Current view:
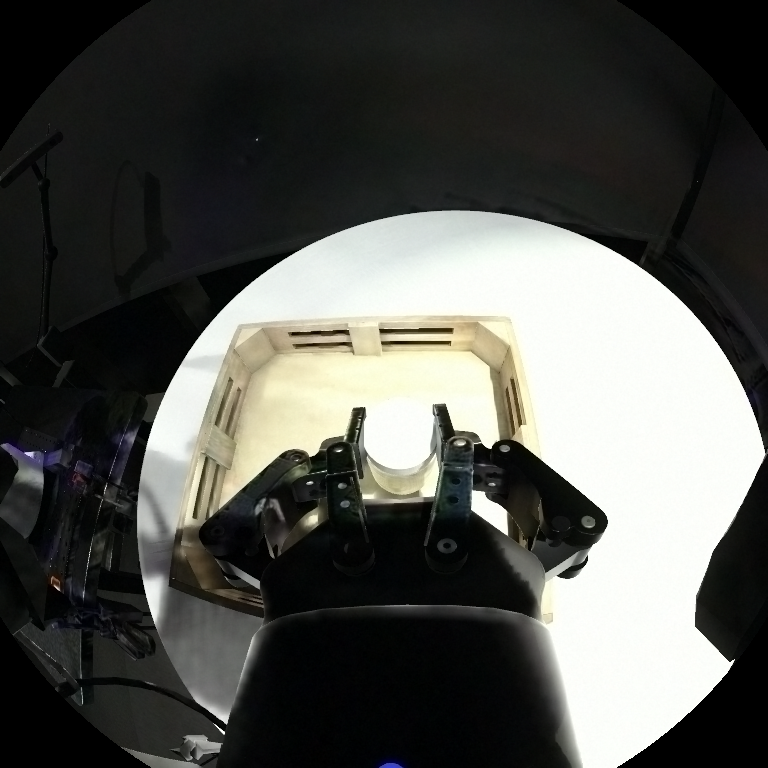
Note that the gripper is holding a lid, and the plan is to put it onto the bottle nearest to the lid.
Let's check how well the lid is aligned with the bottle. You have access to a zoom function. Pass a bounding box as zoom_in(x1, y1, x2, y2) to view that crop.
zoom_in(310, 380, 490, 560)
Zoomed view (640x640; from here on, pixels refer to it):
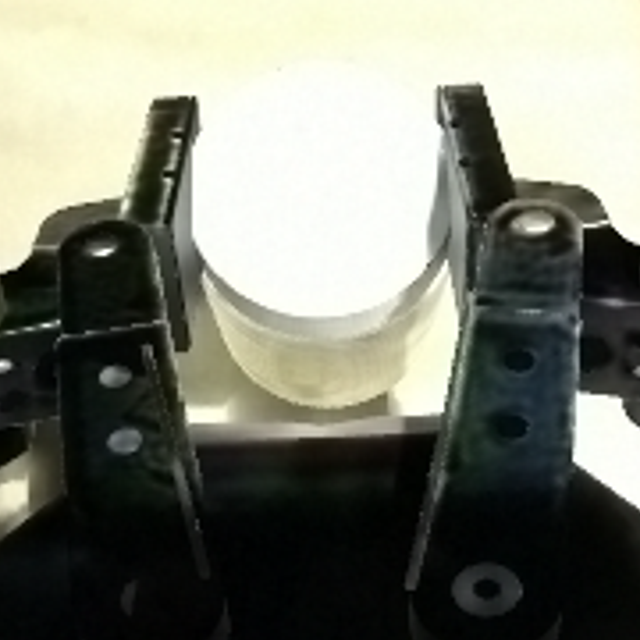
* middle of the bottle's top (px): (318, 143)
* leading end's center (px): (322, 211)
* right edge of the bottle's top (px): (417, 134)
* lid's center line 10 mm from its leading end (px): (320, 186)
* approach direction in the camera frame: [0.08, 0.54, 0.84]
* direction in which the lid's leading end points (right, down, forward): [0.08, 0.52, 0.85]
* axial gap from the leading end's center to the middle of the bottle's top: 19.1 mm
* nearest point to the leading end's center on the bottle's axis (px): (313, 92)

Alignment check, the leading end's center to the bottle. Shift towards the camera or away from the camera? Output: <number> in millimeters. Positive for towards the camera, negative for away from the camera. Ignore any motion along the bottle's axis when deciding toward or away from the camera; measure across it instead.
-20.8

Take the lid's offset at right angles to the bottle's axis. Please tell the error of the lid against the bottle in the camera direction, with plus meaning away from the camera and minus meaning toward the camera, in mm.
-20.8 mm

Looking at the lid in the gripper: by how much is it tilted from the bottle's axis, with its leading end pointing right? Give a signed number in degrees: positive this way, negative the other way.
0
